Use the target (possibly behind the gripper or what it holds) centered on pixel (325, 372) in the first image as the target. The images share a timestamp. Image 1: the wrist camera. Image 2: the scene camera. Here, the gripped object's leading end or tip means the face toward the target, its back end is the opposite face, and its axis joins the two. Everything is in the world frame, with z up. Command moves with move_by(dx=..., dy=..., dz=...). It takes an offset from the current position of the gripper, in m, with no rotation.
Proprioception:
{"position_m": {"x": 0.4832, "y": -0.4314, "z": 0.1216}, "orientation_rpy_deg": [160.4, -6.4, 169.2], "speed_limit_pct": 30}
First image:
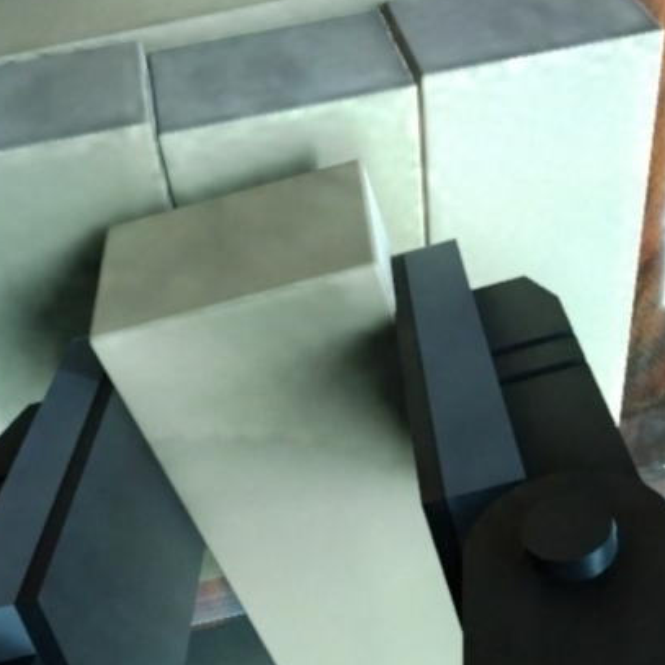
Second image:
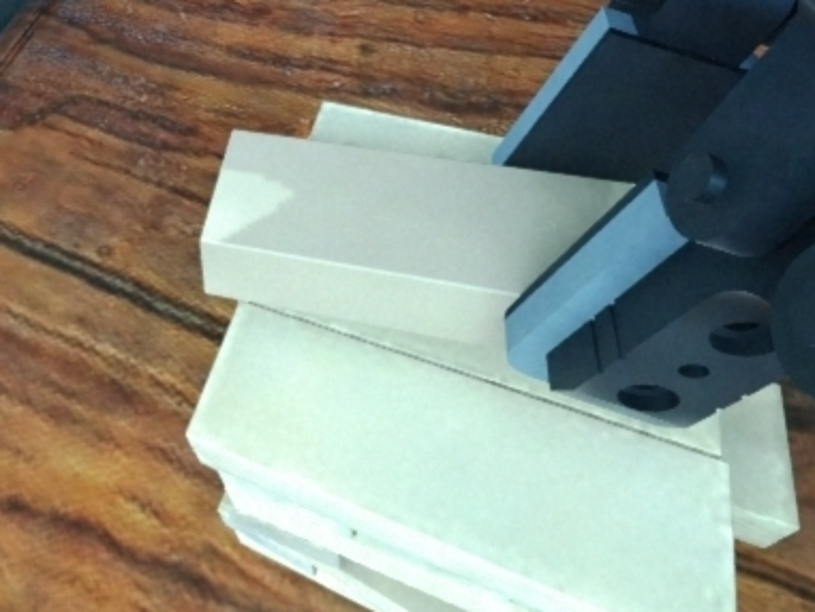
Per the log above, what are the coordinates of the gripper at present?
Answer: {"x": 0.4832, "y": -0.4314, "z": 0.1216}
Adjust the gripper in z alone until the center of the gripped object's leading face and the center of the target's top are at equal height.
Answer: move_by(dx=0.0000, dy=0.0000, dz=-0.0064)
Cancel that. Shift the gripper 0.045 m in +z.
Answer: move_by(dx=0.0000, dy=0.0000, dz=0.0450)
